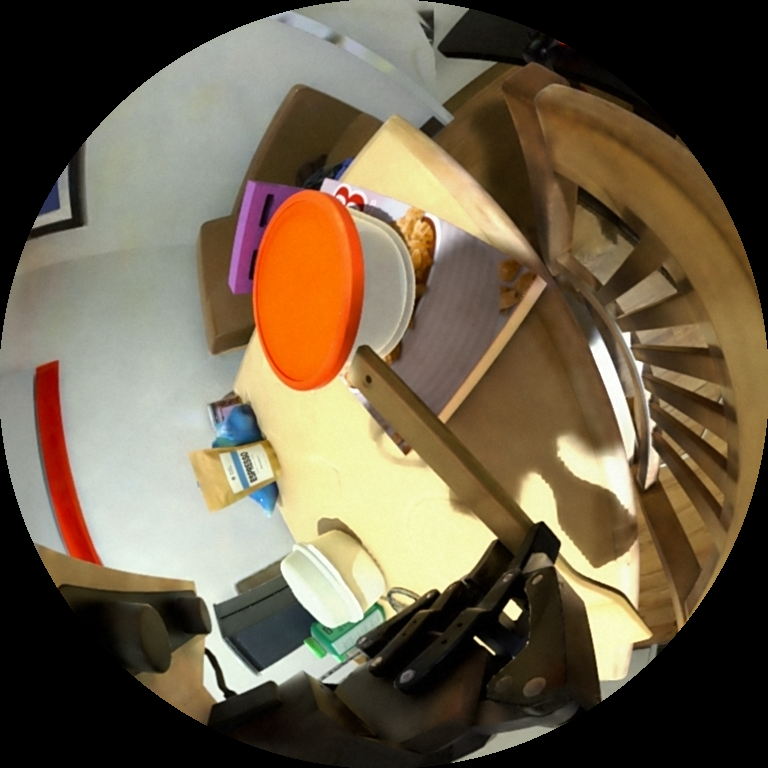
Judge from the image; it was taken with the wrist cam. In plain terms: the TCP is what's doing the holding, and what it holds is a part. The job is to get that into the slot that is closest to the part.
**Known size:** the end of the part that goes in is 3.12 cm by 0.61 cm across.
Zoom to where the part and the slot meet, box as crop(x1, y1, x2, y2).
crop(210, 160, 620, 570)
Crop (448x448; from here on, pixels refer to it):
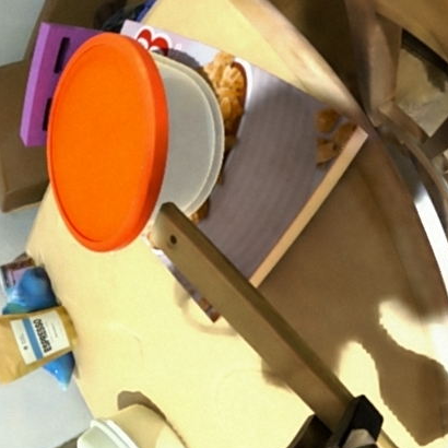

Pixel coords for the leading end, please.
[158, 219]

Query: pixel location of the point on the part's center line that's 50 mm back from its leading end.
[213, 280]

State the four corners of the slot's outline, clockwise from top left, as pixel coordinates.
[47, 97], [56, 97], [50, 130], [41, 130]

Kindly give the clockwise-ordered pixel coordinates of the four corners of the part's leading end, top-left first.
[162, 201], [169, 199], [155, 234], [148, 237]

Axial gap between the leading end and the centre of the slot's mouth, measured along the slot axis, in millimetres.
165 mm

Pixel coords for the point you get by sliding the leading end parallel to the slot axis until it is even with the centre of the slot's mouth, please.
[64, 107]

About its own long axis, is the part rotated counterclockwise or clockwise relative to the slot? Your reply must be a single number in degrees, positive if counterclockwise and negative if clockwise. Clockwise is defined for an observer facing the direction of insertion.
3

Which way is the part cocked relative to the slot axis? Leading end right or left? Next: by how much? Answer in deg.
left, 1°

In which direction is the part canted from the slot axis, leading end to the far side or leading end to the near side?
near side

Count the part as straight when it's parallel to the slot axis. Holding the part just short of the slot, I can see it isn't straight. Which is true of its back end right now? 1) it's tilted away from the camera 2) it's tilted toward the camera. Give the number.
1

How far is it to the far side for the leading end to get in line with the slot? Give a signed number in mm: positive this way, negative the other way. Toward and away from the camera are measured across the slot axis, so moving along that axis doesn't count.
-5

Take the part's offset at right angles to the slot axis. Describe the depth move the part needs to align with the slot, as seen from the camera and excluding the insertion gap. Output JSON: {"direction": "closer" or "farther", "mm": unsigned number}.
{"direction": "closer", "mm": 5}
